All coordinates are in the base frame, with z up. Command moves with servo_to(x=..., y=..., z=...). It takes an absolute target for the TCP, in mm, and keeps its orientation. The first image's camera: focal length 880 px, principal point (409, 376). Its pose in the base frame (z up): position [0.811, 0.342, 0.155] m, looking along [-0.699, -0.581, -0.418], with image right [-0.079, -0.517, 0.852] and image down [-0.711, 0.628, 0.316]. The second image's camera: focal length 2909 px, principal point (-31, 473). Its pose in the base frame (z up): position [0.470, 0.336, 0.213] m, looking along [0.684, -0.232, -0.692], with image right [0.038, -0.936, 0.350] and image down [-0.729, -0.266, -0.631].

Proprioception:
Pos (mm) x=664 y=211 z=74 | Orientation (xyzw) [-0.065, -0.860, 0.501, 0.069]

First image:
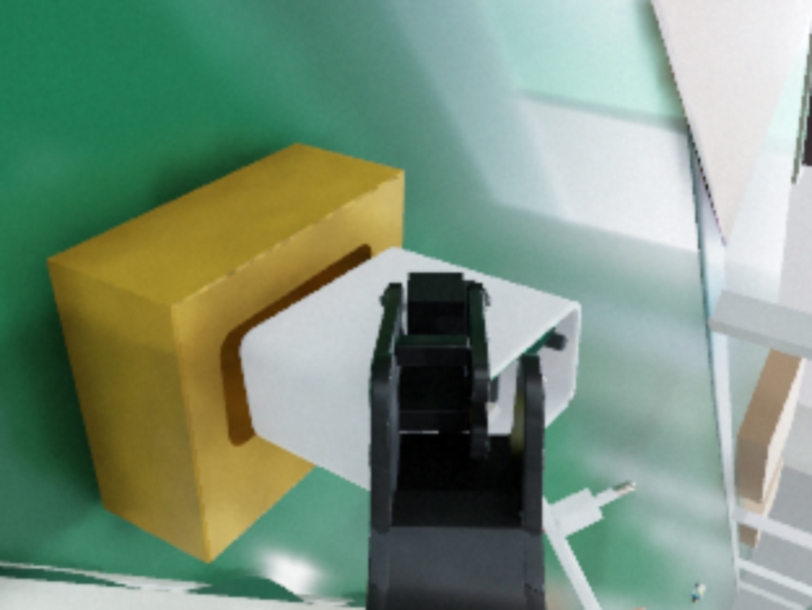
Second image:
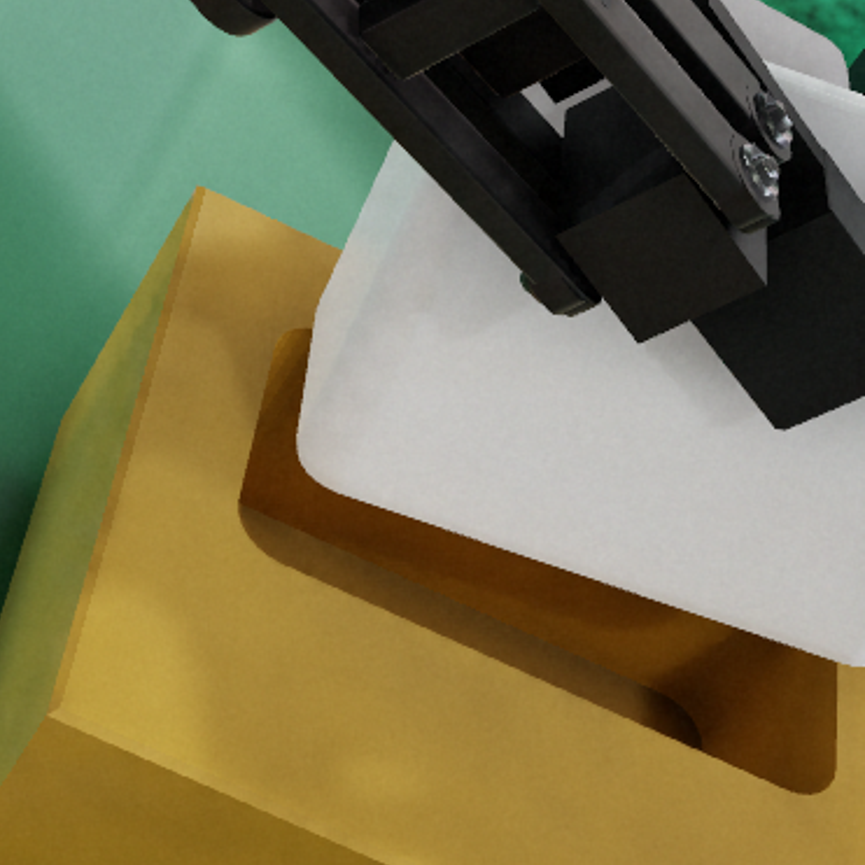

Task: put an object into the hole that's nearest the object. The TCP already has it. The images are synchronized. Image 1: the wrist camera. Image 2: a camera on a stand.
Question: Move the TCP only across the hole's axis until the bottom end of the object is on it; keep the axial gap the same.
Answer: servo_to(x=660, y=212, z=74)
